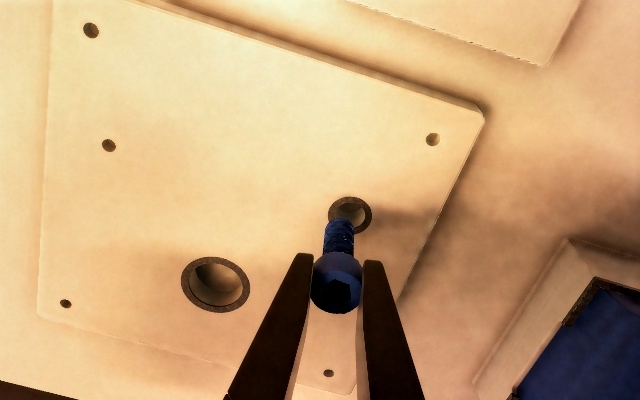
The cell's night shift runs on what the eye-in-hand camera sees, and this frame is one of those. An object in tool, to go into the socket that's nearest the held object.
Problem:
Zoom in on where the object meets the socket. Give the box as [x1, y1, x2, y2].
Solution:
[300, 180, 430, 310]
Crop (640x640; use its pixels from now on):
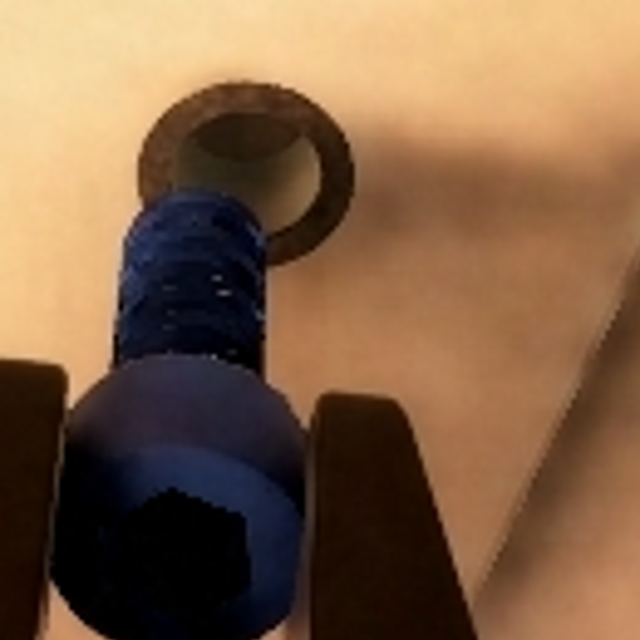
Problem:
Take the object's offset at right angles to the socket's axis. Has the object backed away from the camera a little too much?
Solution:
Yes
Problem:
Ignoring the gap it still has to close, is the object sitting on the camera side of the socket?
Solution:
No
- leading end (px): (194, 249)
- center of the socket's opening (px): (245, 178)
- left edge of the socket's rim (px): (168, 177)
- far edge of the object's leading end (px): (194, 311)
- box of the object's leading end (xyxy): [123, 187, 265, 310]
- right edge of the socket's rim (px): (321, 179)
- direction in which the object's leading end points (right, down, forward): [0.06, -0.47, 0.88]
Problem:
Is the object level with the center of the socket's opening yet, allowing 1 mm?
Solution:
no
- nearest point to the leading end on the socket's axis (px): (245, 222)
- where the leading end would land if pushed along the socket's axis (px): (195, 204)
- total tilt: 1°
